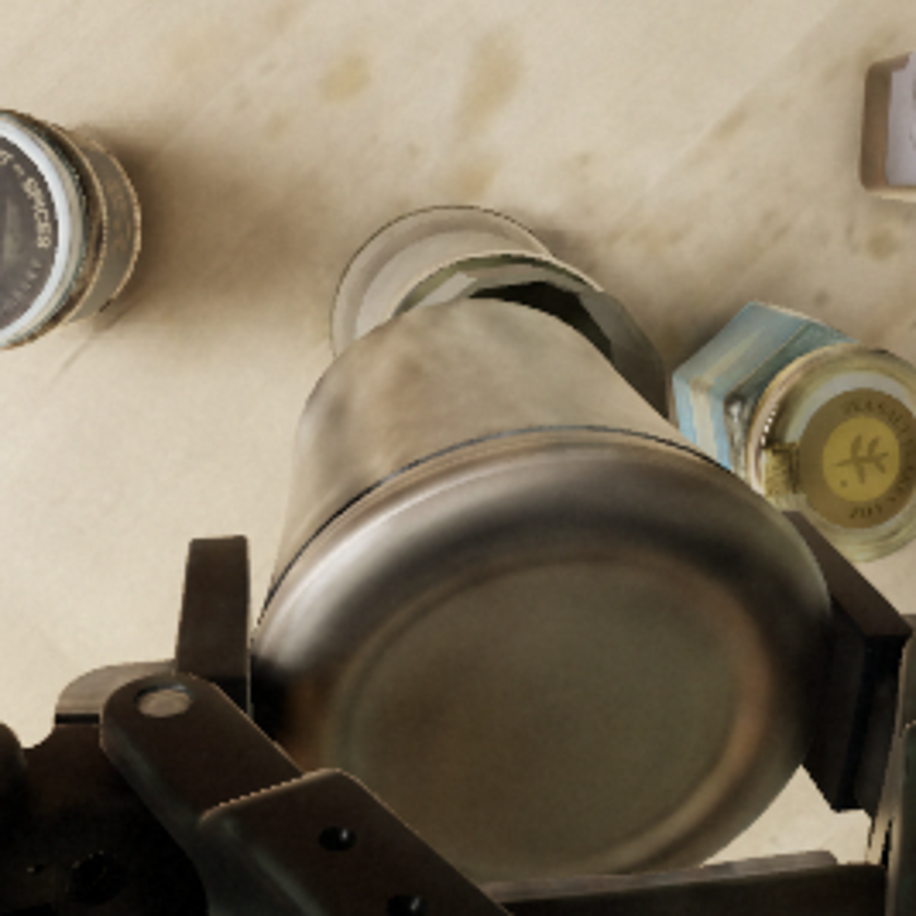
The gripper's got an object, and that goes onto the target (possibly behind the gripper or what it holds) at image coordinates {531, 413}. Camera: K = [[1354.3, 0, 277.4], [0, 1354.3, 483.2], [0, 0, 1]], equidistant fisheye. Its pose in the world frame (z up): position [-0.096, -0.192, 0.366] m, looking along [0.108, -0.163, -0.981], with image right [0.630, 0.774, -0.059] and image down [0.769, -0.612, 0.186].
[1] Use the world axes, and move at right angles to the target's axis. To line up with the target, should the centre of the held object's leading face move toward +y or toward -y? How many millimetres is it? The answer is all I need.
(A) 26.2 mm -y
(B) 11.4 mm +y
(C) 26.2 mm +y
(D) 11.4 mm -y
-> B
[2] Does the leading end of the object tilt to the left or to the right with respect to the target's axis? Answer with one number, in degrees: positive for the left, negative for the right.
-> 5
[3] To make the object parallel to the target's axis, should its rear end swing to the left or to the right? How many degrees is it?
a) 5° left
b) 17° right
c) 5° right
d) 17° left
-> a
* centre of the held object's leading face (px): [463, 456]
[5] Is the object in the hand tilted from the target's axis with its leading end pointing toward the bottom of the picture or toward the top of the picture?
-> up
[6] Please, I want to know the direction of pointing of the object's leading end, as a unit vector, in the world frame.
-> [-0.30, 0.13, -0.94]
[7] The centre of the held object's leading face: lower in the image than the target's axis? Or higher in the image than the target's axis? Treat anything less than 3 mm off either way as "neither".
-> lower
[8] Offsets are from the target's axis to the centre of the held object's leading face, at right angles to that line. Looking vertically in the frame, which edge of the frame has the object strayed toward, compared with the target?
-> The bottom edge
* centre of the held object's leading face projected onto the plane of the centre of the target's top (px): [458, 444]
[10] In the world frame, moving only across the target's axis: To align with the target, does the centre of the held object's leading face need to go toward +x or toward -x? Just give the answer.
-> +x
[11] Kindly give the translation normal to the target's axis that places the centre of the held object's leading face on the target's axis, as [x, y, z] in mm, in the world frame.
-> [3.2, 11.4, 0.0]
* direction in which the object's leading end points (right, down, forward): [-0.04, -0.49, 0.87]
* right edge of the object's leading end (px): [629, 450]
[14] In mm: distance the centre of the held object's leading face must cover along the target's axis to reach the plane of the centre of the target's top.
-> Unclear from nearly end-on: roughly 0 to 21 mm. A look from the side would settle it.
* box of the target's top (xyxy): [388, 270, 669, 554]
